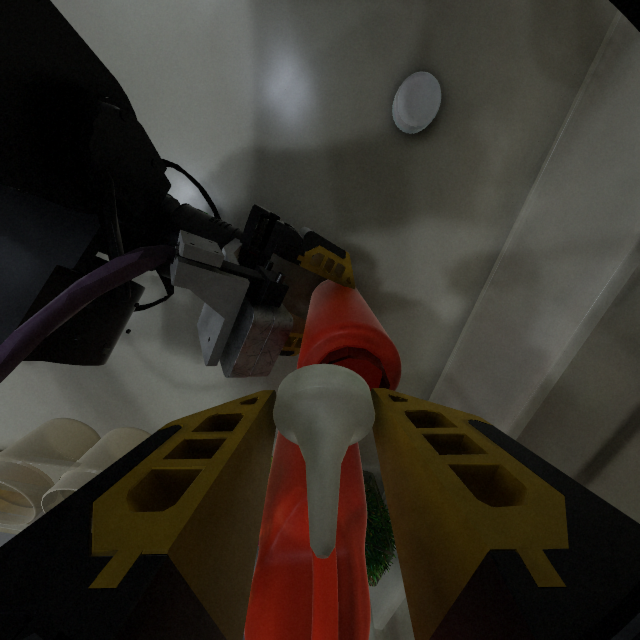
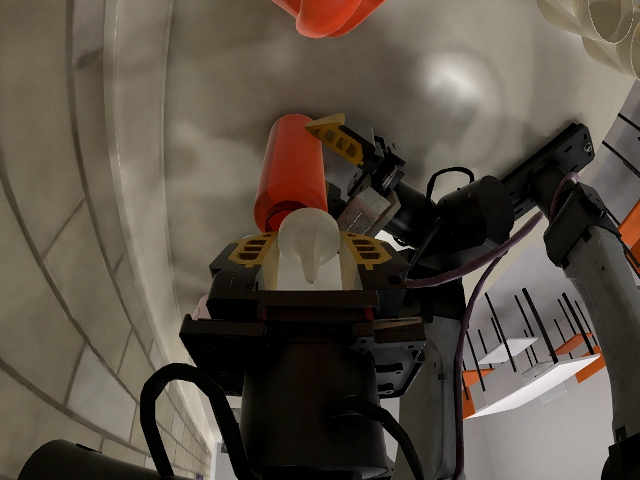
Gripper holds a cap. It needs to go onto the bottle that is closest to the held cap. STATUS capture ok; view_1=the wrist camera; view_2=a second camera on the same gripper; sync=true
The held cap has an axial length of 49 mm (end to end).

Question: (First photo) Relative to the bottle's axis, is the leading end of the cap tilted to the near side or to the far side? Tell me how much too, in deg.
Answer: Near side, 11°

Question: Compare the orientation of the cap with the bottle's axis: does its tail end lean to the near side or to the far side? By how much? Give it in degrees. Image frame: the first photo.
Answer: Far side, 11°

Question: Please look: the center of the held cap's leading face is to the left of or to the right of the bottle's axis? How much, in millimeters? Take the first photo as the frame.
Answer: Left, 13 mm

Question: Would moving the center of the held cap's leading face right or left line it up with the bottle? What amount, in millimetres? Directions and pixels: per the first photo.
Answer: Right, 13 mm
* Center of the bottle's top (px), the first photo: (351,388)
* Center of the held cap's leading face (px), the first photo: (323,396)
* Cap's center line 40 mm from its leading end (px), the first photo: (322,509)
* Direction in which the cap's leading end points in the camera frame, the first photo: [0.02, -0.51, 0.86]
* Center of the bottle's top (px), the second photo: (289,228)
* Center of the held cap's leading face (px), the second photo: (308,233)
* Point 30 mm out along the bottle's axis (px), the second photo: (288,261)
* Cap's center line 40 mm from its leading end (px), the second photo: (310,271)
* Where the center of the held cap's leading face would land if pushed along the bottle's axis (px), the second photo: (308,228)
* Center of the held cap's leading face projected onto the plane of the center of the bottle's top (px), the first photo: (323,389)
